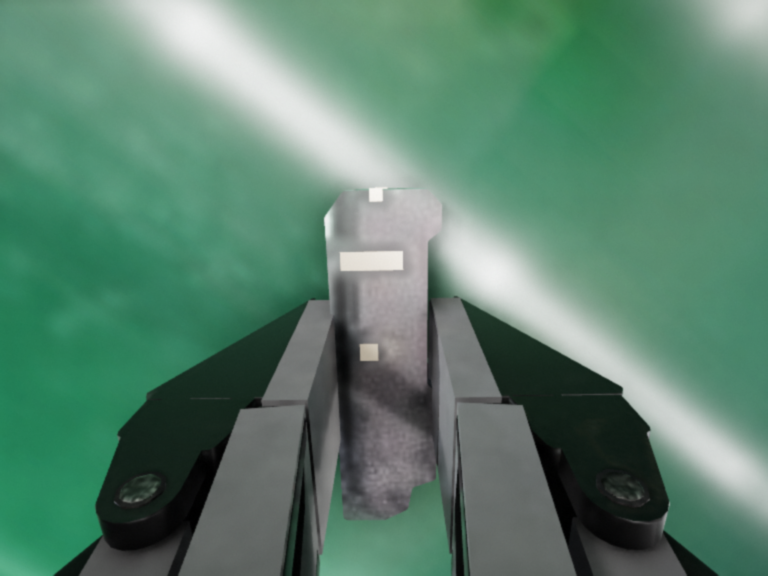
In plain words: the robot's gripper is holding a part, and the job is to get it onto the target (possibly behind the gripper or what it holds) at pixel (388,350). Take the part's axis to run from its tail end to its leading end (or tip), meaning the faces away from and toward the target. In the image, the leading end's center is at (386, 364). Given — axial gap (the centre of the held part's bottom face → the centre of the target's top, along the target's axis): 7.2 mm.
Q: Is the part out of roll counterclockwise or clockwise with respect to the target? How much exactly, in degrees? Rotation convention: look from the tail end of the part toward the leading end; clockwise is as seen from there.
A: 0°
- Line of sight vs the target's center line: 23°
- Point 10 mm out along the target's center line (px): (388, 370)
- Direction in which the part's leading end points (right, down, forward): [0.02, -0.26, 0.97]
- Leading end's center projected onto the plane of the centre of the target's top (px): (386, 350)
